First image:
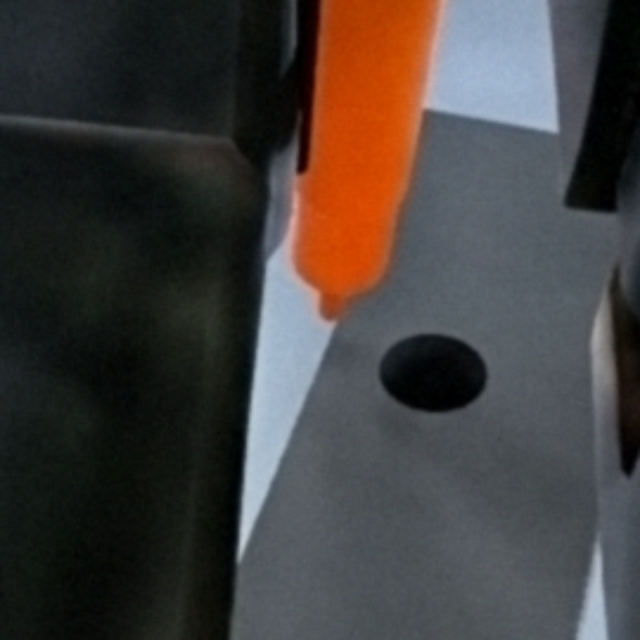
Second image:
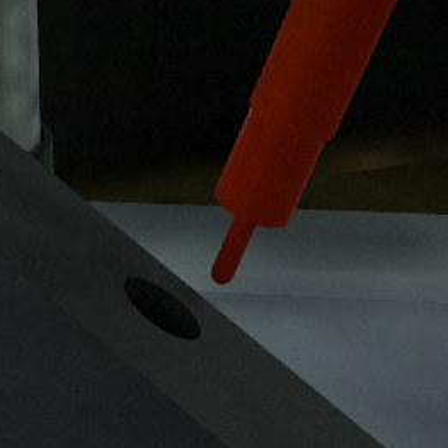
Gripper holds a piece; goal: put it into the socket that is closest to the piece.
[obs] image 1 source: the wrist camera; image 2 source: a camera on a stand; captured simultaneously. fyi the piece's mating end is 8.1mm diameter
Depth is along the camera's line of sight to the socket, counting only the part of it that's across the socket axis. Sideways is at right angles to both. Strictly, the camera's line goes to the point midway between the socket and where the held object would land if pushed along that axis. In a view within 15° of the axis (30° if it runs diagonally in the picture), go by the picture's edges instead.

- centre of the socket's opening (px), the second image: (162, 308)

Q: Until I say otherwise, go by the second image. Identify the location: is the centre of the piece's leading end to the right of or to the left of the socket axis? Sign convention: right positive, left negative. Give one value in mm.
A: 2.9

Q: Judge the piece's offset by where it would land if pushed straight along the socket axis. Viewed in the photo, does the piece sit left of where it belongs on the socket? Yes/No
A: No
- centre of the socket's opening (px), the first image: (433, 372)
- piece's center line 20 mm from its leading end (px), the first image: (350, 177)
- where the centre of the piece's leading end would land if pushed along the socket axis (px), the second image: (205, 298)

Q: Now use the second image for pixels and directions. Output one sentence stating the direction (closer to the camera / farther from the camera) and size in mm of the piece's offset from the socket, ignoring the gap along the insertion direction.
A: The piece is 9.6 mm farther from the camera.
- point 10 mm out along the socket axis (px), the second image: (219, 233)

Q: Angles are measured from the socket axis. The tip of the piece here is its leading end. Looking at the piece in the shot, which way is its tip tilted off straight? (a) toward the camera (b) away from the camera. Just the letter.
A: b

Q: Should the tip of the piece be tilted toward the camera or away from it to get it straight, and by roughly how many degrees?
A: Toward the camera, 6.3°
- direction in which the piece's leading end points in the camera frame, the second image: [-0.30, 0.83, 0.46]
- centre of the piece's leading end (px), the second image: (218, 282)

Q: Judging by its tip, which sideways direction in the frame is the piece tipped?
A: Right

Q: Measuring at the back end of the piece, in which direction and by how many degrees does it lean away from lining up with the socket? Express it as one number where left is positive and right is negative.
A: +12.6°
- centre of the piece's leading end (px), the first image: (329, 315)
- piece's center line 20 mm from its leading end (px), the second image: (290, 117)
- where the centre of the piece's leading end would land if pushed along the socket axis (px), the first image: (329, 333)
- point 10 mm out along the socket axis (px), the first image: (439, 287)
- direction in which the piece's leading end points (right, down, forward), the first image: [-0.08, 0.59, 0.80]

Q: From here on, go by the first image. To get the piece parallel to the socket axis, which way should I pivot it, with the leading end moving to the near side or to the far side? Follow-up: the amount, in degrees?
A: 13.3° to the near side

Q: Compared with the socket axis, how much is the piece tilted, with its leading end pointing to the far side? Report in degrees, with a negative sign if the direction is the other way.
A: 13.3

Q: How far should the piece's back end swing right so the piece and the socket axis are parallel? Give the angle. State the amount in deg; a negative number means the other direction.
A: -4.5

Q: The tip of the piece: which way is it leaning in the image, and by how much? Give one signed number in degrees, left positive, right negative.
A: 4.5°
